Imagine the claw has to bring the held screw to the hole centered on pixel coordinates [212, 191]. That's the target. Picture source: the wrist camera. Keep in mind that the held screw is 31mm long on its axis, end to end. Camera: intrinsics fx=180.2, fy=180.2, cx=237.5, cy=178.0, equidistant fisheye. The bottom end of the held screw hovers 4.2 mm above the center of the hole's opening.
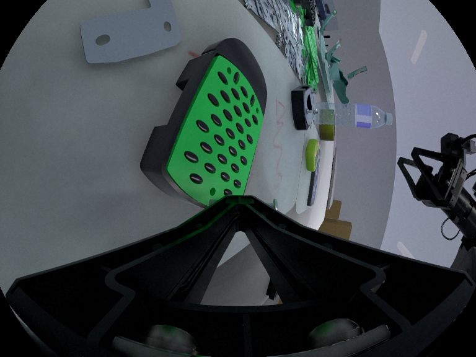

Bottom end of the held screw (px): (210, 203)
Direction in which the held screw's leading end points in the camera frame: [-0.99, -0.05, 0.13]
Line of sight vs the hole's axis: 51°
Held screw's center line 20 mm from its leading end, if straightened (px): (247, 213)
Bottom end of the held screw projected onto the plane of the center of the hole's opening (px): (203, 201)
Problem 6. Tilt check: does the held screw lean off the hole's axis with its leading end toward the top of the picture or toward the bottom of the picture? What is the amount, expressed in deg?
Down, 9°
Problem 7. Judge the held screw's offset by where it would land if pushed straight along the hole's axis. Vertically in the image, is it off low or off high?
Low
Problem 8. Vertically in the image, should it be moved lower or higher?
Higher
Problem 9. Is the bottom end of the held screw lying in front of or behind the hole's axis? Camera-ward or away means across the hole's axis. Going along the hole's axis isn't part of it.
In front
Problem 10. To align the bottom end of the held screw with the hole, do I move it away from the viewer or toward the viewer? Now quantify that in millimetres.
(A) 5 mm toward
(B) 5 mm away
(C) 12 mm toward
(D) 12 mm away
B
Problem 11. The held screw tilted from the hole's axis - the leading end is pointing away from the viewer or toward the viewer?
Toward
